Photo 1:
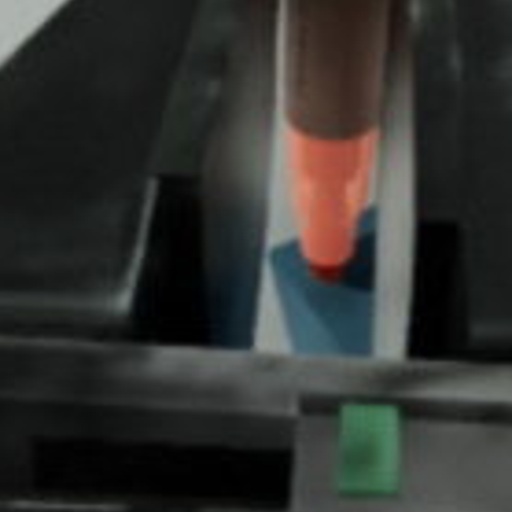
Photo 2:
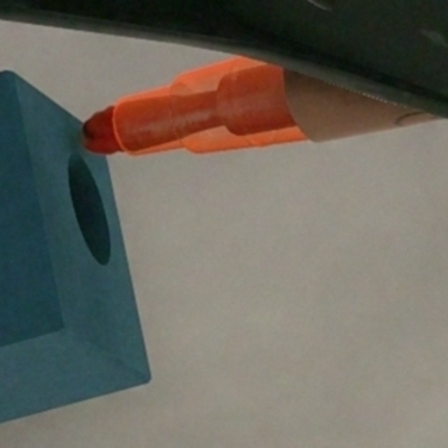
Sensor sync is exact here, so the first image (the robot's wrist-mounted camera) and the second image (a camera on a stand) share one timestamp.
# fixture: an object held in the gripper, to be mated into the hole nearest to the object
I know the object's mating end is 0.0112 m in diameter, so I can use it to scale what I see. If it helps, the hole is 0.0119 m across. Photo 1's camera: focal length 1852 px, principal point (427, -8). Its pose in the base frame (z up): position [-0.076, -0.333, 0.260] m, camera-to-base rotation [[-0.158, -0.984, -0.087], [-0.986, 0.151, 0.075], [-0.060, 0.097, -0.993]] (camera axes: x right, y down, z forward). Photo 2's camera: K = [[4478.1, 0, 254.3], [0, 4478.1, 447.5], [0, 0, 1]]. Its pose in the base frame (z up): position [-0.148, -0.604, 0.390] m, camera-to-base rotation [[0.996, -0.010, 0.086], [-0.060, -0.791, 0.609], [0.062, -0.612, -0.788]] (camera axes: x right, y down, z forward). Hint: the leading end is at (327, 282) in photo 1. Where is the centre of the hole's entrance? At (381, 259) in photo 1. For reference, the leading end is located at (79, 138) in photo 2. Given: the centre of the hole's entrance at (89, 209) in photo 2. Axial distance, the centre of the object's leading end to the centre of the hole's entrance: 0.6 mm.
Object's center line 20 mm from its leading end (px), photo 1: (332, 154)
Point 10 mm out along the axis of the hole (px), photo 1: (366, 190)
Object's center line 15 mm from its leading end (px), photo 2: (207, 112)
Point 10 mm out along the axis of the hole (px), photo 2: (181, 183)
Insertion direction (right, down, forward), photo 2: [-0.94, 0.25, 0.23]
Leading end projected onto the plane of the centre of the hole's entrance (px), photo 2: (73, 140)
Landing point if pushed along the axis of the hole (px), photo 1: (328, 286)
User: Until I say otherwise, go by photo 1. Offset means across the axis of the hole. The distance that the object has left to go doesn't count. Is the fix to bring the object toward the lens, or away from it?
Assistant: Away from the lens, 2.7 mm.
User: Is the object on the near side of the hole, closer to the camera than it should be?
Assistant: Yes
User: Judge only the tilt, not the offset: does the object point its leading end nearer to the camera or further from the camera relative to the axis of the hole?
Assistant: Further
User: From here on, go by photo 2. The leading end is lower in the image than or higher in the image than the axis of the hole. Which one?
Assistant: Higher
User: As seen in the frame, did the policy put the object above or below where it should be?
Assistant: Above
